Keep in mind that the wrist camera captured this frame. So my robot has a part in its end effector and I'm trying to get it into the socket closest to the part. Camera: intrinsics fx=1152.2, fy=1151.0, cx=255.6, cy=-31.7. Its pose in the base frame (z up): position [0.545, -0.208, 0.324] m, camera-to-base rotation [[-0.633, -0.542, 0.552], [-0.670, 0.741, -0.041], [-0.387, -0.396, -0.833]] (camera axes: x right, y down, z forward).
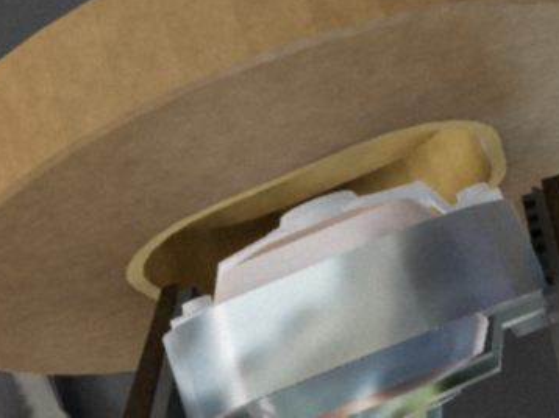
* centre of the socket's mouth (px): (324, 224)
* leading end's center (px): (316, 205)
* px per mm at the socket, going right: 5.5
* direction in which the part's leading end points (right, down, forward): [-0.34, -0.87, 0.36]
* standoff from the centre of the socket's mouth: 1.6 mm
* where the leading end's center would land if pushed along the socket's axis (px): (313, 196)
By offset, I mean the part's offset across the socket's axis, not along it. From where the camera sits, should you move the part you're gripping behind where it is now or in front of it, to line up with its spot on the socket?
Behind
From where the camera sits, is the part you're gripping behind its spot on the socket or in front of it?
In front
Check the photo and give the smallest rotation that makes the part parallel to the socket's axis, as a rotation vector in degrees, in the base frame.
[4, 9, 1]
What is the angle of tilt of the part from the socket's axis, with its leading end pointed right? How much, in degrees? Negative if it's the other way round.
-1
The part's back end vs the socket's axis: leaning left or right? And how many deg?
1° right
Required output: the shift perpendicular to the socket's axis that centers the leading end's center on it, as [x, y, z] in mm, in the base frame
[1.5, 3.4, -15.1]
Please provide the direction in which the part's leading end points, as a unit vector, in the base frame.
[0.88, -0.43, 0.18]
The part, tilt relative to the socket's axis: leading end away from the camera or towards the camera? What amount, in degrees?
10° towards
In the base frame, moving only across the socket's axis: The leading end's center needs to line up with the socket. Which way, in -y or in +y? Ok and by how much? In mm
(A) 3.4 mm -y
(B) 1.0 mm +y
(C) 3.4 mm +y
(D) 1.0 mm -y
C
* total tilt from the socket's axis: 10°
